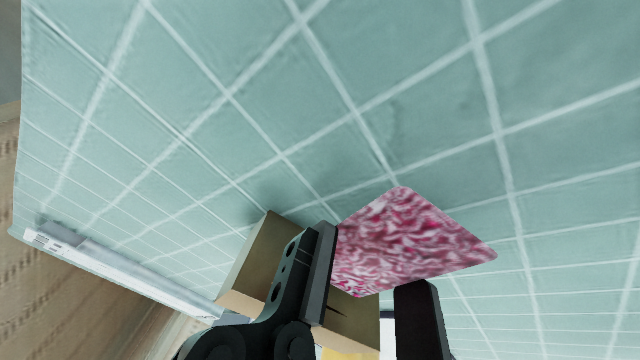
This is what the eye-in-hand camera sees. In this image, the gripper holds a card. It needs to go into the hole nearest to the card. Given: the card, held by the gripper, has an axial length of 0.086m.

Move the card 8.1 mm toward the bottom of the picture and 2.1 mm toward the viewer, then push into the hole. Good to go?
Yes. It's already straight, so go ahead.
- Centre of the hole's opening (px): x=311, y=299
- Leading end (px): x=322, y=280
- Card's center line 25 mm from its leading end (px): x=347, y=269
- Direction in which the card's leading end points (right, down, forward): [-0.56, 0.54, 0.63]
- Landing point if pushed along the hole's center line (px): x=310, y=285
